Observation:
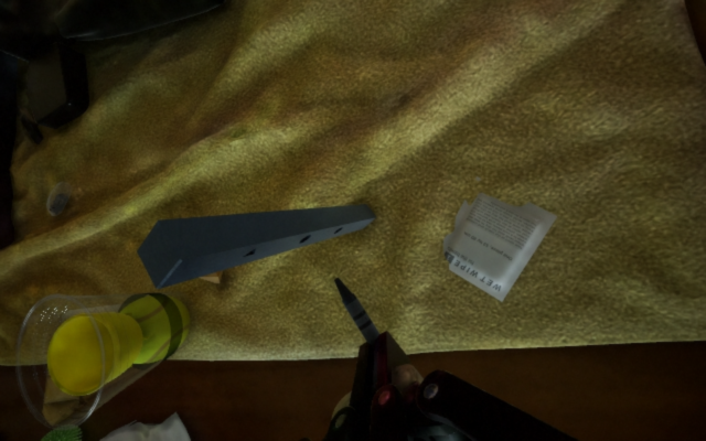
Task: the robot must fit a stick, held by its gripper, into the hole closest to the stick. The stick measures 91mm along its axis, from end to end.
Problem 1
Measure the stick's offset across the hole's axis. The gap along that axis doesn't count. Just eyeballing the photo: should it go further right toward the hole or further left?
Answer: It should go further left.

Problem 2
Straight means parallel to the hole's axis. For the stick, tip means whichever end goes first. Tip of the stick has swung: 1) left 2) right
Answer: 2

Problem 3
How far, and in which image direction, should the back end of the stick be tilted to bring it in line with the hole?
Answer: 2° to the right
